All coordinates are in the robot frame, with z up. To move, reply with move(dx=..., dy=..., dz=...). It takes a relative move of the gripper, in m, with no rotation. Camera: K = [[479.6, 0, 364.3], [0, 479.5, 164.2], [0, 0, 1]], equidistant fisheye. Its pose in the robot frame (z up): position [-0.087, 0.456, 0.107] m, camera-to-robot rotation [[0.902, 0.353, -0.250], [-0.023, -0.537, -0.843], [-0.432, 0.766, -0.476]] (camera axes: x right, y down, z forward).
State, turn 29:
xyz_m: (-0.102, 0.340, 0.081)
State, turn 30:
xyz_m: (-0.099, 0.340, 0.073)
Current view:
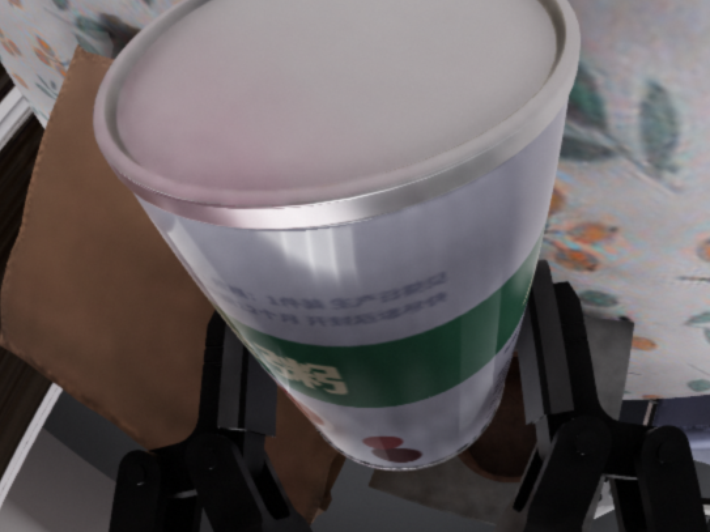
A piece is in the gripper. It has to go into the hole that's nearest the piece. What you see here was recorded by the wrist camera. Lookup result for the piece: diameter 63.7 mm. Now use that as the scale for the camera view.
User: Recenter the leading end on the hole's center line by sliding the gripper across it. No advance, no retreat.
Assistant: move(dx=0.019, dy=0.008, dz=-0.016)
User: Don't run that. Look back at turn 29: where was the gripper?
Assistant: (-0.102, 0.340, 0.081)
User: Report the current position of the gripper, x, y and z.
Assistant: (-0.099, 0.340, 0.073)
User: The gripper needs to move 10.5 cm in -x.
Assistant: move(dx=-0.105, dy=0.000, dz=0.000)
